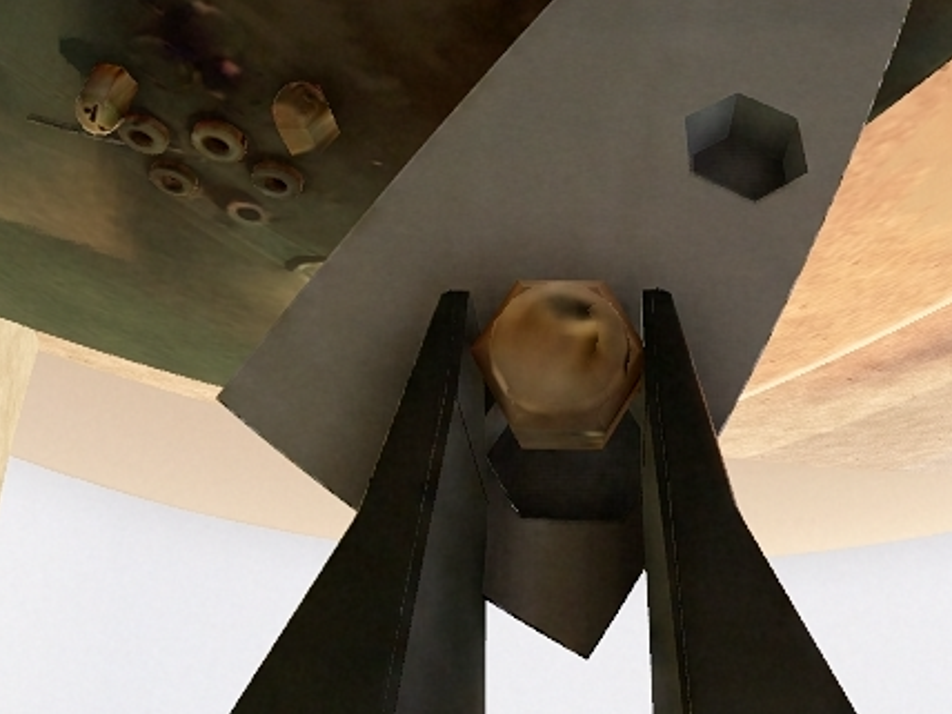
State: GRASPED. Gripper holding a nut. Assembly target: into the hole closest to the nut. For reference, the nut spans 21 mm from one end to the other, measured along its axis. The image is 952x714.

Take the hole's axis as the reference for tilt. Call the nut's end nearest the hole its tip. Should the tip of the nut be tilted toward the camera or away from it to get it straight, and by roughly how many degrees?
Toward the camera, 5°

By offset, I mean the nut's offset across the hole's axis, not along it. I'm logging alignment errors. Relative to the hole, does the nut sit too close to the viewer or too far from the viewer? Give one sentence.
It sits too far from the viewer.
